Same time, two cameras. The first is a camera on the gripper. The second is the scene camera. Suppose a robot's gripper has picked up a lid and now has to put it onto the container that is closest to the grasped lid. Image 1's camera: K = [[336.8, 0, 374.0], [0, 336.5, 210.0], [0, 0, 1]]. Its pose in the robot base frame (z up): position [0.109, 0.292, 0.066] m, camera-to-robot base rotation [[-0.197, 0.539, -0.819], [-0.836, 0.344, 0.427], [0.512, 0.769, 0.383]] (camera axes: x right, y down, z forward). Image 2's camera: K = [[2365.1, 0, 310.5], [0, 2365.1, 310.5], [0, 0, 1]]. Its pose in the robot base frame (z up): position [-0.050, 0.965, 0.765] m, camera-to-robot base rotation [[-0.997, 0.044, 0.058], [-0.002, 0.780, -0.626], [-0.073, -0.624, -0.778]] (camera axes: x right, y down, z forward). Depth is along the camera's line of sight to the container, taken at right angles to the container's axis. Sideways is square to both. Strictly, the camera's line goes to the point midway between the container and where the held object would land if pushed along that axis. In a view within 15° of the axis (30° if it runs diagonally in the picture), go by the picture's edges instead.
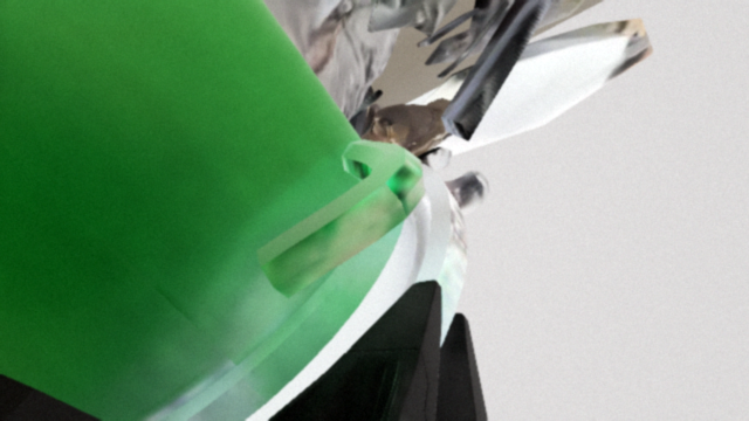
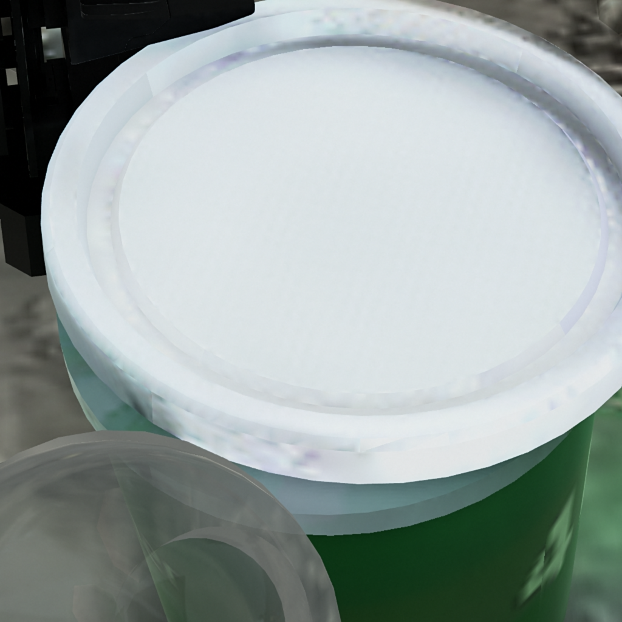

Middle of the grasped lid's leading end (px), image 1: (284, 280)
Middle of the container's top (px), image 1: (252, 277)
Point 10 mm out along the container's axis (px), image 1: (263, 289)
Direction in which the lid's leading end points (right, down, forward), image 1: [-0.57, -0.70, -0.44]
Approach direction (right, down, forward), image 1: [-0.51, -0.77, -0.38]
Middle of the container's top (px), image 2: (336, 279)
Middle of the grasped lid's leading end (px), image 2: (358, 234)
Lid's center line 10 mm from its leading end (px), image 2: (359, 214)
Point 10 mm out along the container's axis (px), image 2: (334, 260)
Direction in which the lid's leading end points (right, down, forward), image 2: [-0.02, 0.66, 0.75]
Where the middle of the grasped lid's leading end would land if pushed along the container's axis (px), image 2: (361, 260)
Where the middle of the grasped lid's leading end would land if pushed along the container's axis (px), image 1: (269, 263)
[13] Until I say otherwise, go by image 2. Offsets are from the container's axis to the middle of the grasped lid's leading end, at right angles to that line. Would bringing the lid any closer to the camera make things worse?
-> No
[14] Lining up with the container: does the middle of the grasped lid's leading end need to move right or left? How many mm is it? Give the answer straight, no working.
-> 9 mm left
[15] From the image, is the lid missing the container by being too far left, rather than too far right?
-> No
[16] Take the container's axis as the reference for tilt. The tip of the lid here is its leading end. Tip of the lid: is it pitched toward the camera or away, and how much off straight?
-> Toward, 3°
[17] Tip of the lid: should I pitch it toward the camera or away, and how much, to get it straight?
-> Away, 3°
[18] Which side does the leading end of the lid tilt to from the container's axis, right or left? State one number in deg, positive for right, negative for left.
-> -6
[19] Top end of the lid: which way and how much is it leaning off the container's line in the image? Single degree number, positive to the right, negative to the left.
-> 6°
